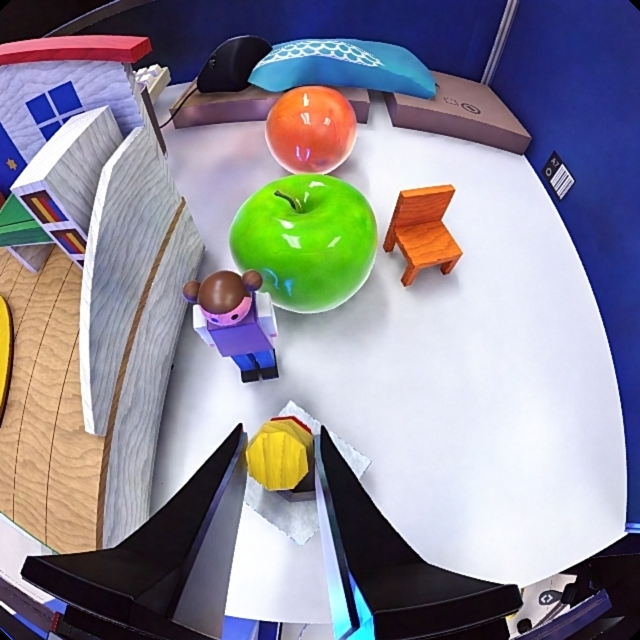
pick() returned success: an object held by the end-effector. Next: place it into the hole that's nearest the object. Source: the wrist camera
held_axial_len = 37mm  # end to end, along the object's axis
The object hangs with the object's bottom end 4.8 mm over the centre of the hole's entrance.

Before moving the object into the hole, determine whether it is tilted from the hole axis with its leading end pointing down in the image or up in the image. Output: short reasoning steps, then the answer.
Leading end at (286, 441)
30 mm back along its center line: (279, 456)
If it were straight, that would be at (279, 438)
The difference has a component of 18.4 px down in the image
At about 3.05 px/mm, that's 18.4 / 3.05 = 6.0 mm
Its tail end leans asin(6.0 / 30) = 12° that way, so its leading end points up in the image
Answer: up

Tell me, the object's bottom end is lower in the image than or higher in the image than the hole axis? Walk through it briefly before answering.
Leading end at (286, 441), hole at (300, 467)
Gap along the axis ≈ 4.8 mm
Pushed straight in, it lands at (287, 441)
Its miss has a component of 26.2 px up in the image
Scale that way ≈ 2.27 px/mm
Offset = 26.2 / 2.27 = 11.5 mm
Answer: higher

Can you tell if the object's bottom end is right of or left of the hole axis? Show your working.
Leading end at (286, 441), hole at (300, 467)
Gap along the axis ≈ 4.8 mm
Pushed straight in, it lands at (287, 441)
Its miss has a component of 13.1 px left
Scale that way ≈ 2.34 px/mm
Offset = 13.1 / 2.34 = 5.6 mm
Answer: left

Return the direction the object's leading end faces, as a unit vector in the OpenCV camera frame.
[-0.03, 0.22, 0.98]

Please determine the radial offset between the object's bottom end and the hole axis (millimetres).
12.8
